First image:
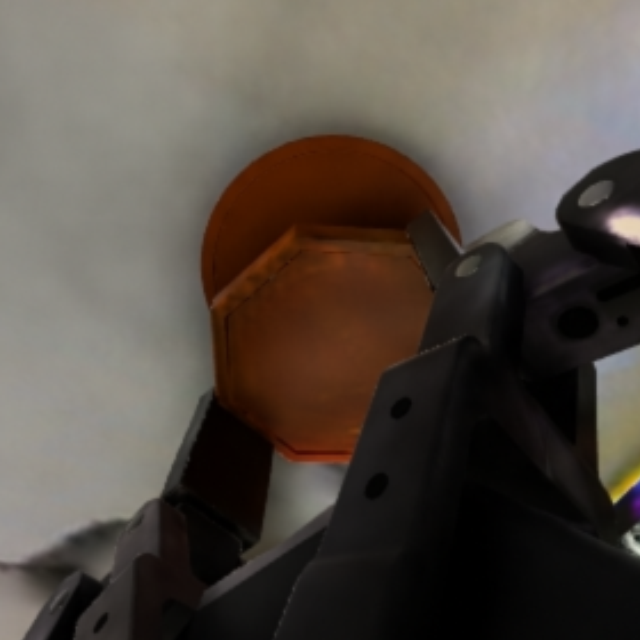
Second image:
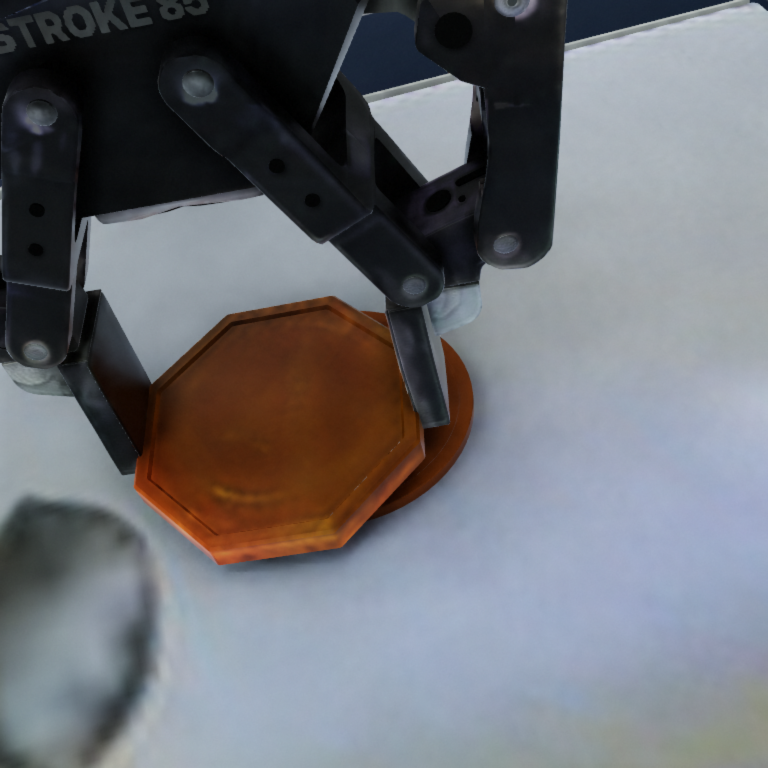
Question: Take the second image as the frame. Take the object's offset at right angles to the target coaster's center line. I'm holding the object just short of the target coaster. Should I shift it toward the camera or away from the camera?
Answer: I should shift it away from the camera.
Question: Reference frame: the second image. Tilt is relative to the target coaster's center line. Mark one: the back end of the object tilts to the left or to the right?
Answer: left
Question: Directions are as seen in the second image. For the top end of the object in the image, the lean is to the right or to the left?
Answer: left
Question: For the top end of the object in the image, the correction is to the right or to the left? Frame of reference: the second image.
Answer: right
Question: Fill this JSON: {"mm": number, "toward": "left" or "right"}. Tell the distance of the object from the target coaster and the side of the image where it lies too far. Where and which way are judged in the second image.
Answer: {"mm": 12.2, "toward": "left"}
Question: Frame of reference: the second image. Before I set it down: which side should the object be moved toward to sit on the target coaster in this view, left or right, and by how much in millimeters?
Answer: Right, 12.2 millimeters
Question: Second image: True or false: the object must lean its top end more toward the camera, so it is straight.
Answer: False
